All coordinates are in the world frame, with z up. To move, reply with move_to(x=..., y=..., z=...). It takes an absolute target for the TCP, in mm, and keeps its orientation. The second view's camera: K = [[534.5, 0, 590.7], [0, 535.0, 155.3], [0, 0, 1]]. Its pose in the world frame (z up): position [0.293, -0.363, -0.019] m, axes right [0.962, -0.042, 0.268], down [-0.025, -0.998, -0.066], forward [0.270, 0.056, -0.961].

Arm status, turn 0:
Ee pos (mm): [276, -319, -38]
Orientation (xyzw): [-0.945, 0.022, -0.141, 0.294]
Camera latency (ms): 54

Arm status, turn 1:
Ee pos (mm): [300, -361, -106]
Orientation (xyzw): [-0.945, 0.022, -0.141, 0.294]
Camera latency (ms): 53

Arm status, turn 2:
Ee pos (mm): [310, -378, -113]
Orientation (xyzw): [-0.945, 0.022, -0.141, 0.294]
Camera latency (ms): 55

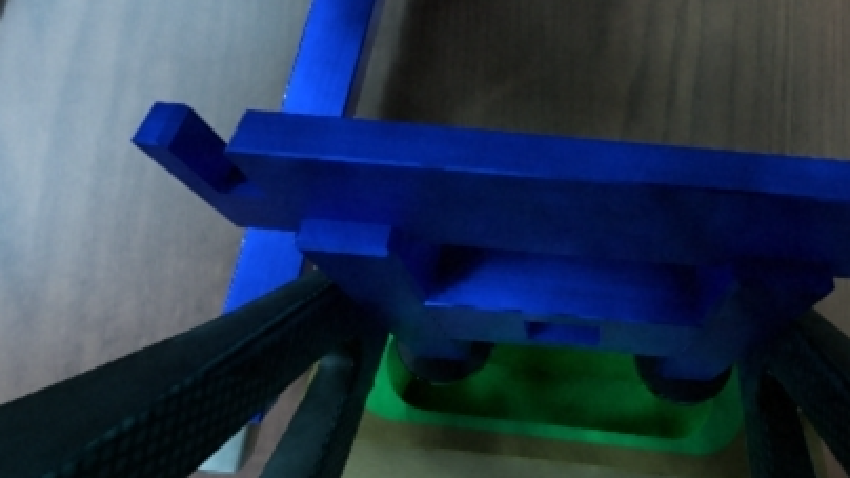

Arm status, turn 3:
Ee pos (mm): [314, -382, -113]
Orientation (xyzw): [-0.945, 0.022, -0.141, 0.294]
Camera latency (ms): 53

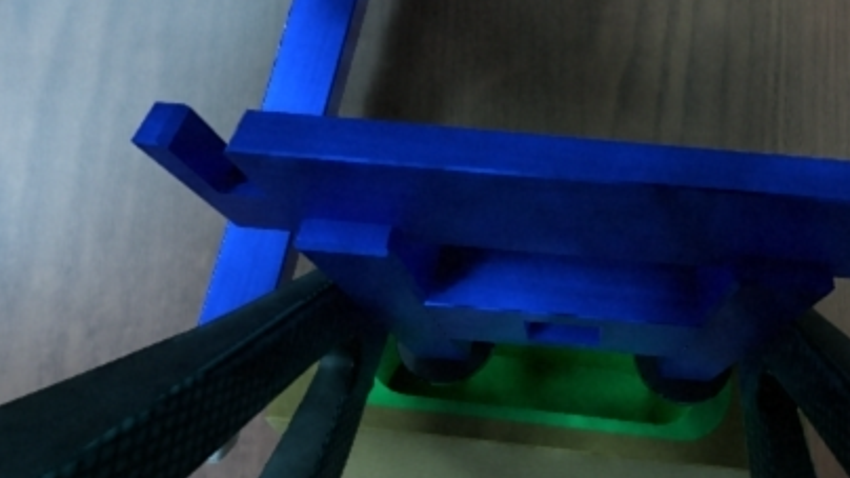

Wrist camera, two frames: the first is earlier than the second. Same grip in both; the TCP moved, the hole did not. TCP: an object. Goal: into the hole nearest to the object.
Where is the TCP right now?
[314, -382, -113]

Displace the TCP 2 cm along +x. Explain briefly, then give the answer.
Now at [314, -382, -113]
Move by [20, 0, 0]
x: 314 + 20 = 334
y: -382 + 0 = -382
z: -113 + 0 = -113
Final answer: move_to(x=334, y=-382, z=-113)
